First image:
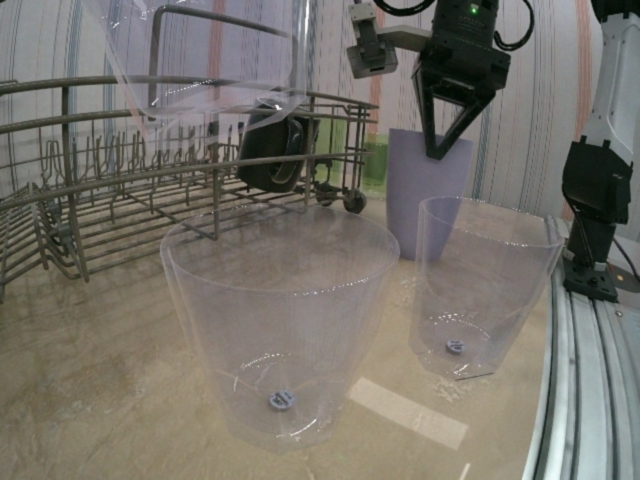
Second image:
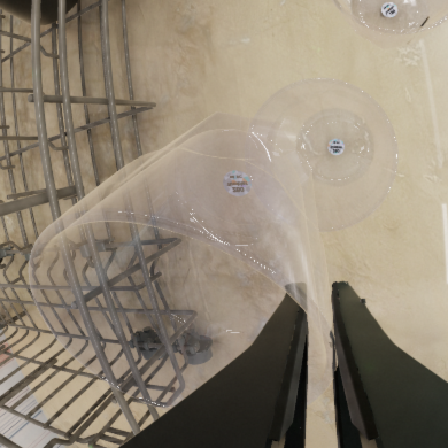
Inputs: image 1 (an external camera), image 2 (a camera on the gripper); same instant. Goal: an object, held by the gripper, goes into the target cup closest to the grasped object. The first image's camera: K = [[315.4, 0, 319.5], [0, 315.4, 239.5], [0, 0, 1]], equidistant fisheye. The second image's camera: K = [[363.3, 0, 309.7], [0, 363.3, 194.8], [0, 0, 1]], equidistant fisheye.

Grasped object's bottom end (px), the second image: [238, 180]
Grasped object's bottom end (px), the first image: [222, 115]
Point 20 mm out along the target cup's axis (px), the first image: [280, 175]
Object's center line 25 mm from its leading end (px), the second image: [224, 211]
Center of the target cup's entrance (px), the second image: [318, 156]

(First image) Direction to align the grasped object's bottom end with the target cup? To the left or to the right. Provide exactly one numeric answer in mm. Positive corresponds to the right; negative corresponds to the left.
21

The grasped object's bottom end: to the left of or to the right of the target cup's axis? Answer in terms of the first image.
Left
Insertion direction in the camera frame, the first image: [-0.05, 0.93, 0.36]

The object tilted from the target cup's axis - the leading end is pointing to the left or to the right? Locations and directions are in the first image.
Right

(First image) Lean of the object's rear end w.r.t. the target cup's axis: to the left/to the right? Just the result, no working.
Left
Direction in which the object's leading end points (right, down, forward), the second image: [0.04, -0.51, 0.86]

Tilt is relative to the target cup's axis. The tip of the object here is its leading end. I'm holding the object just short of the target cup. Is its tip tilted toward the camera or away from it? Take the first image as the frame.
Away from the camera.

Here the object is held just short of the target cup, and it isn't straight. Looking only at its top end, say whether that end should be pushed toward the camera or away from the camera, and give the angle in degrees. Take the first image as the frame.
Away from the camera, 16°
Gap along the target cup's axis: 40 mm
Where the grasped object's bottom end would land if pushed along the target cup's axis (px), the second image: [265, 169]
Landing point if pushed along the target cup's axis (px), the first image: [224, 216]
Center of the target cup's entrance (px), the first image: [279, 232]

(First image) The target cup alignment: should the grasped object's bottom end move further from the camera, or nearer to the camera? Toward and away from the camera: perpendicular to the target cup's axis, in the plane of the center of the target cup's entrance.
Nearer

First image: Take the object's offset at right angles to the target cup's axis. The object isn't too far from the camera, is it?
Yes, it is.

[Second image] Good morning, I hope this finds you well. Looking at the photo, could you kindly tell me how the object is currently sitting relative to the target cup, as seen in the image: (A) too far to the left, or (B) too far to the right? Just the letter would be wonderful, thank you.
A

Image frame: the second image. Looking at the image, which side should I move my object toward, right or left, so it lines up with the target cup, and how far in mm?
Right, 29 mm
